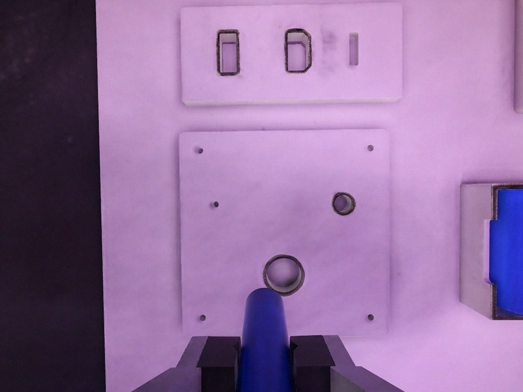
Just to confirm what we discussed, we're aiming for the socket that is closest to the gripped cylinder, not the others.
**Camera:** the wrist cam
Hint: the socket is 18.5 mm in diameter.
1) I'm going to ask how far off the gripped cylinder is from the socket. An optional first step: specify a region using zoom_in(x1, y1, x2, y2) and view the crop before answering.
zoom_in(160, 162, 390, 392)
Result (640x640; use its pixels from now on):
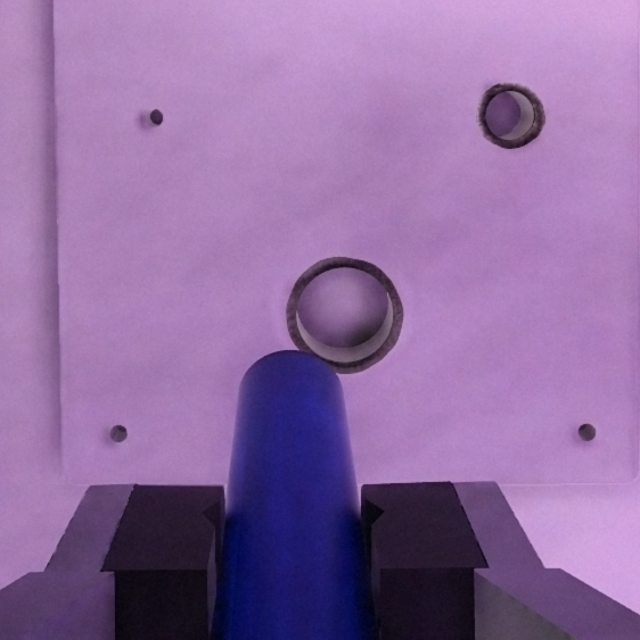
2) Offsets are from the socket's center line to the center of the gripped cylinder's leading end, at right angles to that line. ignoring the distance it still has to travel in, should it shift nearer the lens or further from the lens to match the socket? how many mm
nearer the lens, 2 mm
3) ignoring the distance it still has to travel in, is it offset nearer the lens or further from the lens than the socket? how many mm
further from the lens, 2 mm
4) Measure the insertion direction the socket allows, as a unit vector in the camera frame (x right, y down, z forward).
[0.02, -0.02, 1.00]
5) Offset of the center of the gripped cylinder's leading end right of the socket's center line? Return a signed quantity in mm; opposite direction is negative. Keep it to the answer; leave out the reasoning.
-10
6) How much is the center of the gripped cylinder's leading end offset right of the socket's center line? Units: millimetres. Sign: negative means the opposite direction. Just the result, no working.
-10
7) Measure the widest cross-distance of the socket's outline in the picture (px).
97
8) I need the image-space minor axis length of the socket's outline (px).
94
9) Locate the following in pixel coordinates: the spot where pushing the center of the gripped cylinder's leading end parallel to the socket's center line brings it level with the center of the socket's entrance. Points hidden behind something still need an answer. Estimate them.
(291, 329)
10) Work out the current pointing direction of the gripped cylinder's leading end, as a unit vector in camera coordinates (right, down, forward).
[0.01, -0.15, 0.99]
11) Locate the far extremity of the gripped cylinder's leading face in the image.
(295, 446)
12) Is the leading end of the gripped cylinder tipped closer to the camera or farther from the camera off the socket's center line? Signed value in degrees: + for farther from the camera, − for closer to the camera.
-7
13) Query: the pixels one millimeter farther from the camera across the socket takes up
5.2
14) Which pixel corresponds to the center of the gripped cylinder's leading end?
(291, 397)
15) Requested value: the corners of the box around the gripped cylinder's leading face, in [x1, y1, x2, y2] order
[237, 348, 343, 445]
